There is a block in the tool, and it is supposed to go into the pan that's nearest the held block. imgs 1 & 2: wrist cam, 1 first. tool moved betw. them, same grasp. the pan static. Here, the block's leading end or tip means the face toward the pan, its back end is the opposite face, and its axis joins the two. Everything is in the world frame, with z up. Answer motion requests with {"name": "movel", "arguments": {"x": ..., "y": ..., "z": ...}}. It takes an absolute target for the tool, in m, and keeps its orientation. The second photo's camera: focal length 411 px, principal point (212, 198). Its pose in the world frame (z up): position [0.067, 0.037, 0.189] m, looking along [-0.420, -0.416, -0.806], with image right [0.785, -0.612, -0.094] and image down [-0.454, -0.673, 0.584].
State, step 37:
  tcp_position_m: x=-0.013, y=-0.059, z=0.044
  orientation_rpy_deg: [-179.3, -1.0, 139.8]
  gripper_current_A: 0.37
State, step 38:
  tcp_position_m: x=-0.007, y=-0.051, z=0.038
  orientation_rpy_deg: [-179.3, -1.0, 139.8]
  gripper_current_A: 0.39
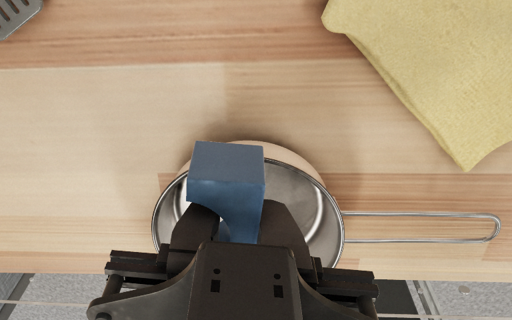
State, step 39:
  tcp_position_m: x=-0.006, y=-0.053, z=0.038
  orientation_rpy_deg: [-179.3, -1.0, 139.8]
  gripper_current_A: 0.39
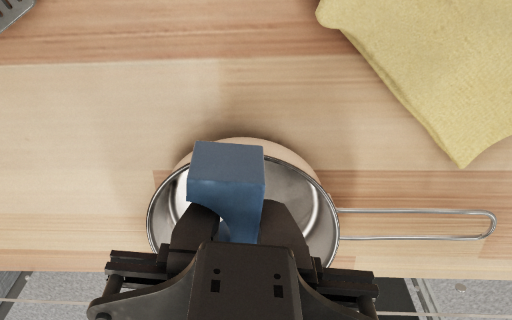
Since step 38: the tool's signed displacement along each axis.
x=0.001, y=-0.002, z=0.000
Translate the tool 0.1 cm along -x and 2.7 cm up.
{"name": "movel", "arguments": {"x": -0.007, "y": -0.053, "z": 0.065}}
